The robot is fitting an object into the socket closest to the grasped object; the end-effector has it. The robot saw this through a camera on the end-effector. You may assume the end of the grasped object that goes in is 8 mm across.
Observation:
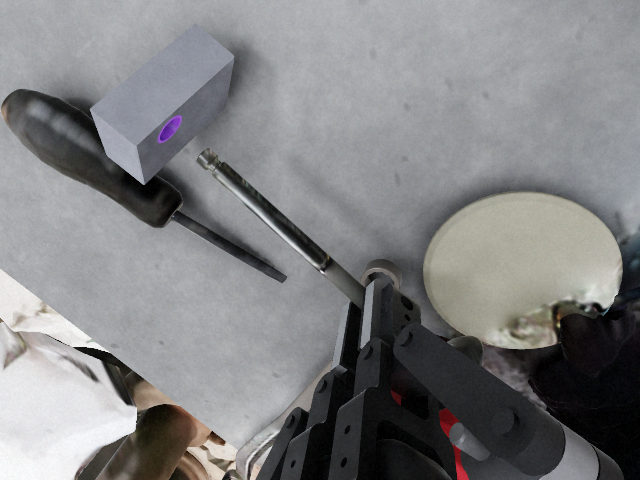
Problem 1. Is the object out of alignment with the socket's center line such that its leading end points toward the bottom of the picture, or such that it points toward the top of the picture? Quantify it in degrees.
Up, 2.7°
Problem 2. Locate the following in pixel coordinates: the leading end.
(202, 154)
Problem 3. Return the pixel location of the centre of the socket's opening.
(169, 129)
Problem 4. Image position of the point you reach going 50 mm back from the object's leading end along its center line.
(294, 237)
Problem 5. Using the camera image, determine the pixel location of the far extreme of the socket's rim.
(173, 132)
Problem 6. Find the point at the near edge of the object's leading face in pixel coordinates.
(200, 153)
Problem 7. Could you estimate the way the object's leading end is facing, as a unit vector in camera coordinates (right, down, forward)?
[-0.74, -0.67, -0.05]
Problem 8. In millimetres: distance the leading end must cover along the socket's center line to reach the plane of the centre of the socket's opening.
16.5 mm
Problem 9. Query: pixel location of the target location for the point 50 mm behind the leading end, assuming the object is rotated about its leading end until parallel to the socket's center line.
(298, 232)
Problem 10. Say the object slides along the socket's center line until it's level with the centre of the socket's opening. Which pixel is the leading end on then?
(170, 128)
